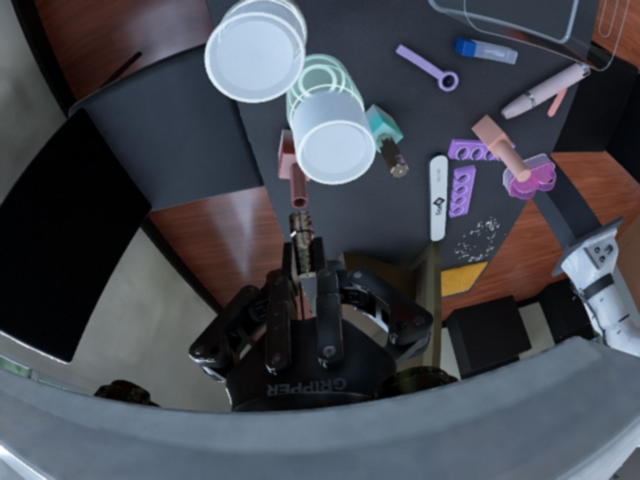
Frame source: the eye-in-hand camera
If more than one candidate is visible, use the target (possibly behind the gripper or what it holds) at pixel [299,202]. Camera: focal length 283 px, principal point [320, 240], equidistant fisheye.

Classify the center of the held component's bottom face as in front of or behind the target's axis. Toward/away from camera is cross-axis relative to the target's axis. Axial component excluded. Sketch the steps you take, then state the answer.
Leading end at [299, 215], target at [299, 202]
Gap along the axis ≈ 9.9 mm
Pushed straight on, it lands at [299, 206]
Its miss has a component of 3.5 px away from the viewer
Scale that way ≈ 0.88 px/mm
Offset = 3.5 / 0.88 = 4.0 mm
So: Behind
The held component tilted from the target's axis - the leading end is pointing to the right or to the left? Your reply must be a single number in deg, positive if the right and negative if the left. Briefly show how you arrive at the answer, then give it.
Leading end at [299, 215]
30 mm back along its center line: [305, 252]
If it were straight, that would be at [302, 247]
The difference has a component of 2.4 px to the right
At about 1.39 px/mm, that's 2.4 / 1.39 = 1.7 mm
Its back end leans asin(1.7 / 30) = 3° that way, so its leading end points to the left
So: -3
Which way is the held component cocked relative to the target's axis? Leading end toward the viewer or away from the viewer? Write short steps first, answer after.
Leading end at [299, 215]
30 mm back along its center line: [305, 252]
If it were straight, that would be at [302, 247]
The difference has a component of 6.5 px away from the viewer
At about 0.8 px/mm, that's 6.5 / 0.8 = 8.1 mm
Its back end leans asin(8.1 / 30) = 16° that way, so its leading end points toward the viewer
So: Toward
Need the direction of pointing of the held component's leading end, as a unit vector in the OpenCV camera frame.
[-0.16, -0.92, 0.36]
